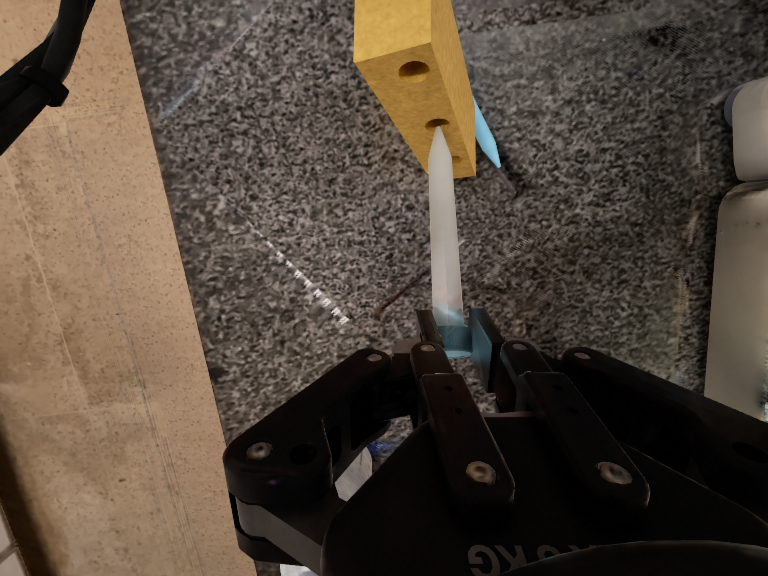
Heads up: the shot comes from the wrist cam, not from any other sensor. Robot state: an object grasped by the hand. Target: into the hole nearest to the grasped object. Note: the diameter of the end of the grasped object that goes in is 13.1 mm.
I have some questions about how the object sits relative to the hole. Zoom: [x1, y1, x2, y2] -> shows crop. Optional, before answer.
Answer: [380, 100, 500, 220]
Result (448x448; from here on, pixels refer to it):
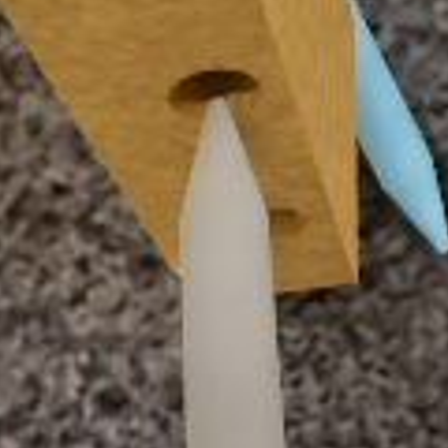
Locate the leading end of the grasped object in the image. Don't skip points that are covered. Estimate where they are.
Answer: (217, 105)
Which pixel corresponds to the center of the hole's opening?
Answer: (215, 95)
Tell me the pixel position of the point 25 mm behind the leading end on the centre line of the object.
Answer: (224, 234)
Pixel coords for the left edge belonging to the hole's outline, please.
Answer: (167, 98)
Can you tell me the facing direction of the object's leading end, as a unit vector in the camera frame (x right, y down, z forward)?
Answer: [0.01, -0.94, 0.35]
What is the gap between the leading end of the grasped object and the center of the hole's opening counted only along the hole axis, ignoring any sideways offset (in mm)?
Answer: 2
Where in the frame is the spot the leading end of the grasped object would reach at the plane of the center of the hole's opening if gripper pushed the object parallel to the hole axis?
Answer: (217, 95)
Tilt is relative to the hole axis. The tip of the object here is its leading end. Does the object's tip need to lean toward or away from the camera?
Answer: It needs to lean toward the camera.
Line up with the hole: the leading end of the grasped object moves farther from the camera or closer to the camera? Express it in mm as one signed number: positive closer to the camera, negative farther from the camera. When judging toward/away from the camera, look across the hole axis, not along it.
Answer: 0
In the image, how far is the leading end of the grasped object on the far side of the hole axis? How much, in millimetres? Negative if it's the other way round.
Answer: 0
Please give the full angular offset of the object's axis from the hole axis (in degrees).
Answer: 15
